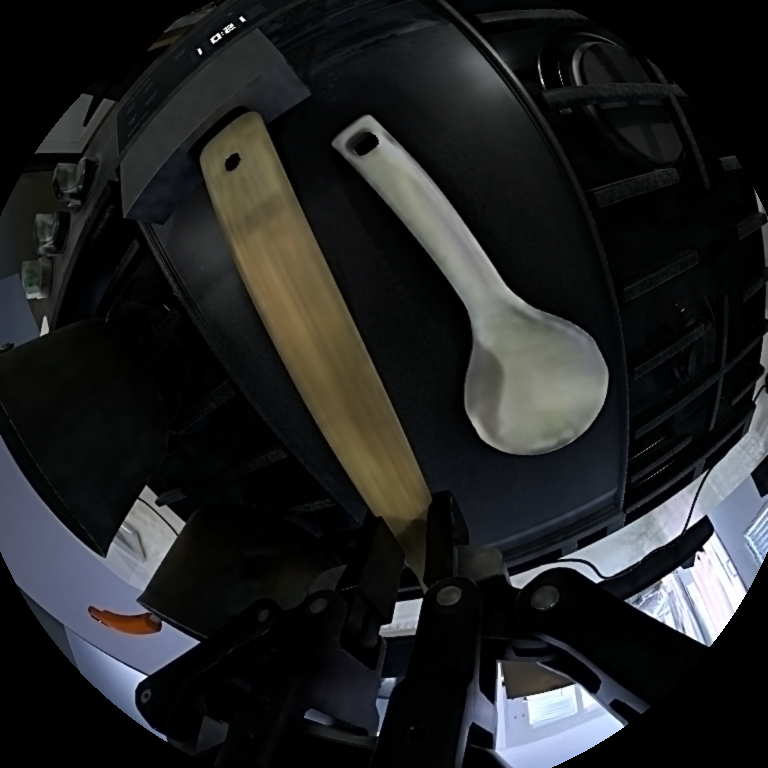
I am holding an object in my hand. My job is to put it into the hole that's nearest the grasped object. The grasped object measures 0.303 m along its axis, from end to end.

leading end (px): (226, 133)
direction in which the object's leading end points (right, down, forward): [-0.43, -0.89, -0.18]
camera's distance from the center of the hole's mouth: 11.7 cm
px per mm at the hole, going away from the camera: 2.0
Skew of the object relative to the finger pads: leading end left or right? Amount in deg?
left, 0.9 deg
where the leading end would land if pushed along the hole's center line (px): (225, 129)
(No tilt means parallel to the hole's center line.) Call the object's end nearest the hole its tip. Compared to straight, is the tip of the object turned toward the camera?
Yes
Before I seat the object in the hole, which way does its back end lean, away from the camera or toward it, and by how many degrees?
Away from the camera, by 4.9 degrees.
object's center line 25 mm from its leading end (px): (244, 179)
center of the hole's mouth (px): (215, 133)
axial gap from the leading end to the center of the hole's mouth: 2 mm
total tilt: 4.9 deg
